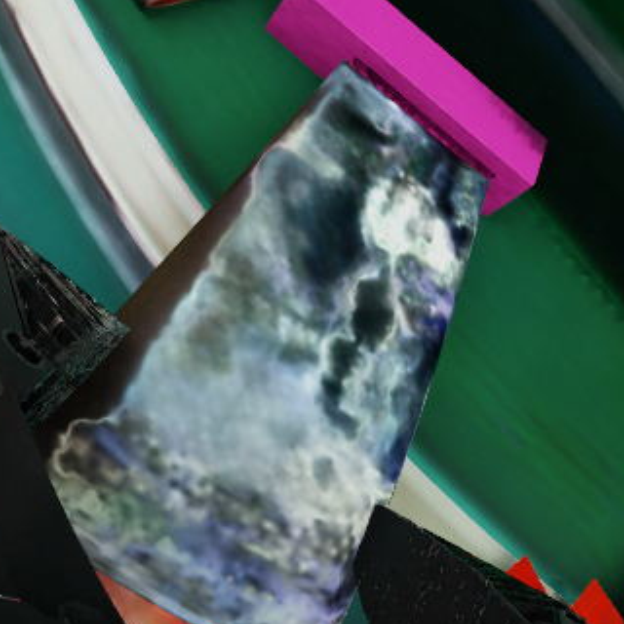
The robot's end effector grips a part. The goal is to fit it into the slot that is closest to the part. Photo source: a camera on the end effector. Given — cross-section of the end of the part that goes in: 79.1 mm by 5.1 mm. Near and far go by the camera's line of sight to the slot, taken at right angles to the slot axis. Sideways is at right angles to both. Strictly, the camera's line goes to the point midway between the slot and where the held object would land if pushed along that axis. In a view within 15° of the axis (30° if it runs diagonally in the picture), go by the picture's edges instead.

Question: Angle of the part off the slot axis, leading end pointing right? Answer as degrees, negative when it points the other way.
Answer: -3

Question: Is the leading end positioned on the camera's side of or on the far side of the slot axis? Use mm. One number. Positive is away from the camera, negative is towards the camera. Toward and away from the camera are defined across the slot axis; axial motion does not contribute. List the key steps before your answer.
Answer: Leading end at (417, 122), slot at (424, 120)
Gap along the axis ≈ 8.6 mm
Pushed straight in, it lands at (424, 110)
Its miss has a component of 8.5 px towards the camera
Scale that way ≈ 1.79 px/mm
Offset = 8.5 / 1.79 = 4.7 mm
Answer: -4.7

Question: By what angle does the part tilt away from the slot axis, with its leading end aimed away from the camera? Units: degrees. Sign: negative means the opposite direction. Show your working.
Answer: Leading end at (417, 122)
50 mm back along its center line: (380, 193)
If it were straight, that would be at (366, 203)
The difference has a component of 14.7 px towards the camera
At about 1.85 px/mm, that's 14.7 / 1.85 = 7.9 mm
Its tail end leans asin(7.9 / 50) = 9° that way, so its leading end points away from the camera
Answer: 9

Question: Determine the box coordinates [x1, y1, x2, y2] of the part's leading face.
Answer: [343, 60, 490, 179]

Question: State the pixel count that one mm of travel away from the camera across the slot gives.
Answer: 1.8

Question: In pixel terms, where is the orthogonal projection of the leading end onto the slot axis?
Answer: (417, 132)

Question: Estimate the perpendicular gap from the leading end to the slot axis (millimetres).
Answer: 5.1 mm
